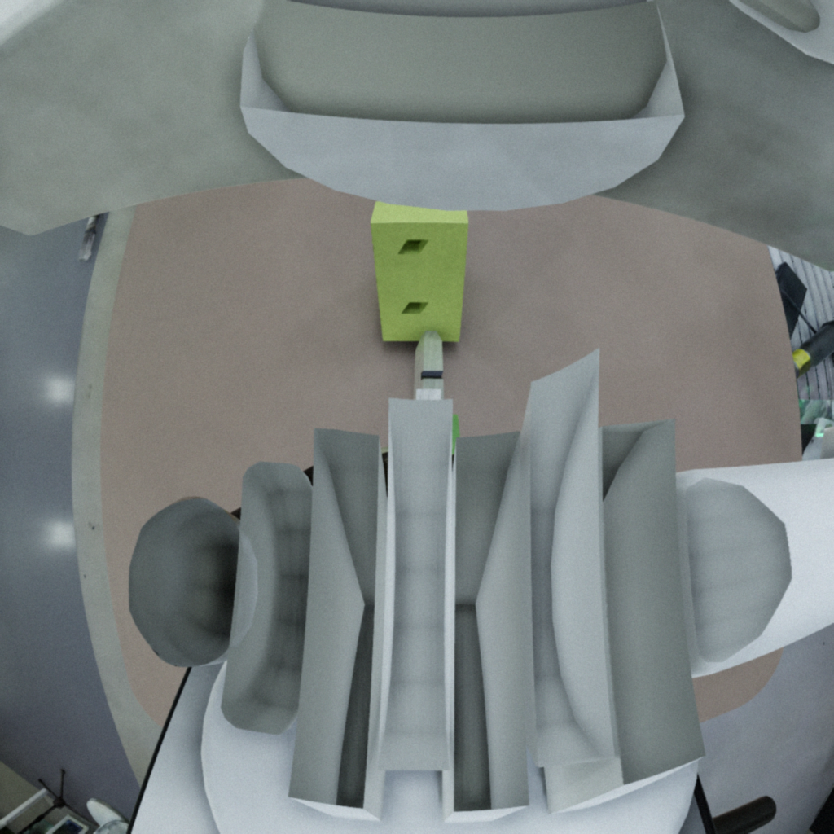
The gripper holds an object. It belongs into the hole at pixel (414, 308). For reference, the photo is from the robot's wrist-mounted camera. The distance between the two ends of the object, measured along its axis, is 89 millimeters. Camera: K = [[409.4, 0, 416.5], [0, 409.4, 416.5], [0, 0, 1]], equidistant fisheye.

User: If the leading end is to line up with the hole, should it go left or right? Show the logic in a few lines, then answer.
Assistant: Leading end at (428, 333), hole at (414, 308)
Gap along the axis ≈ 0.9 mm
Pushed straight in, it lands at (428, 332)
Its miss has a component of 14.8 px right
Scale that way ≈ 1.72 px/mm
Offset = 14.8 / 1.72 = 8.6 mm
=> Left

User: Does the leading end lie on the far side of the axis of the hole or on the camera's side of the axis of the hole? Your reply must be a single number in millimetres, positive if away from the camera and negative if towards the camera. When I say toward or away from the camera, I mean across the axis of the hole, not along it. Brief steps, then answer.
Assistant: Leading end at (428, 333), hole at (414, 308)
Gap along the axis ≈ 0.9 mm
Pushed straight in, it lands at (428, 332)
Its miss has a component of 23.6 px away from the camera
Scale that way ≈ 1.27 px/mm
Offset = 23.6 / 1.27 = 18.6 mm
=> +18.6

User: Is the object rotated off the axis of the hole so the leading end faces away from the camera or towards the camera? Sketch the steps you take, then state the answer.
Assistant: Leading end at (428, 333)
50 mm back along its center line: (428, 392)
If it were straight, that would be at (427, 400)
The difference has a component of 7.3 px towards the camera
At about 1.19 px/mm, that's 7.3 / 1.19 = 6.1 mm
Its tail end leans asin(6.1 / 50) = 7° that way, so its leading end points away from the camera
=> Away

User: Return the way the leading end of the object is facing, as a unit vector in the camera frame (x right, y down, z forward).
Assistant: [0.03, -0.75, 0.66]

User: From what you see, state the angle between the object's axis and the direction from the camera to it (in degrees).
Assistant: 37
